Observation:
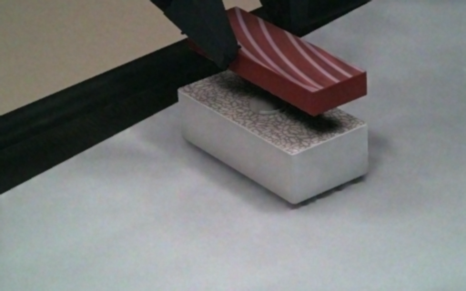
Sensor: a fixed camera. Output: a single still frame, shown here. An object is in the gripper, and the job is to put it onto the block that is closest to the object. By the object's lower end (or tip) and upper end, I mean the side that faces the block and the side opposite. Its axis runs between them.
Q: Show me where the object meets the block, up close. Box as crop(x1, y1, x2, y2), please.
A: crop(170, 0, 430, 260)
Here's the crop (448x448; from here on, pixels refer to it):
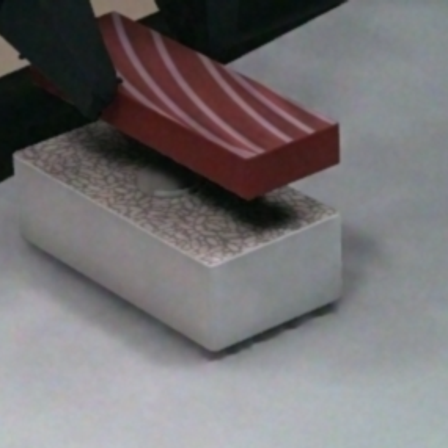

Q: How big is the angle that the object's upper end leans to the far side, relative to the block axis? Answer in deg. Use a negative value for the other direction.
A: -1

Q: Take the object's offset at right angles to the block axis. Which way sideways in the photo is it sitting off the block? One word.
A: right

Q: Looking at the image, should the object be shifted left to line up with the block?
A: Yes

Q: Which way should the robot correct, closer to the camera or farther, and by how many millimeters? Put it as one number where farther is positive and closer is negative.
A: -2.6 mm

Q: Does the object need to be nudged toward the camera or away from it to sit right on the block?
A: Toward it

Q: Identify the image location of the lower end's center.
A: (180, 121)

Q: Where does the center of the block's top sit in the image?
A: (170, 175)

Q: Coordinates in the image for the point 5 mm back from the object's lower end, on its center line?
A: (179, 100)

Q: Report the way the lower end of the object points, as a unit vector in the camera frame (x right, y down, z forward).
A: [0.06, 0.87, 0.49]

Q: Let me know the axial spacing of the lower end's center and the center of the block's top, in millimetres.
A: 11.5 mm

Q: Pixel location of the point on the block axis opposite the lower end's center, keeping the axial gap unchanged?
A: (168, 127)

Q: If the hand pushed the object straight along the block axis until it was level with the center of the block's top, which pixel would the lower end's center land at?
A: (182, 169)

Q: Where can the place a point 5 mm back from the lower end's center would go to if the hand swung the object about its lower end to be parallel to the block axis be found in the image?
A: (179, 100)
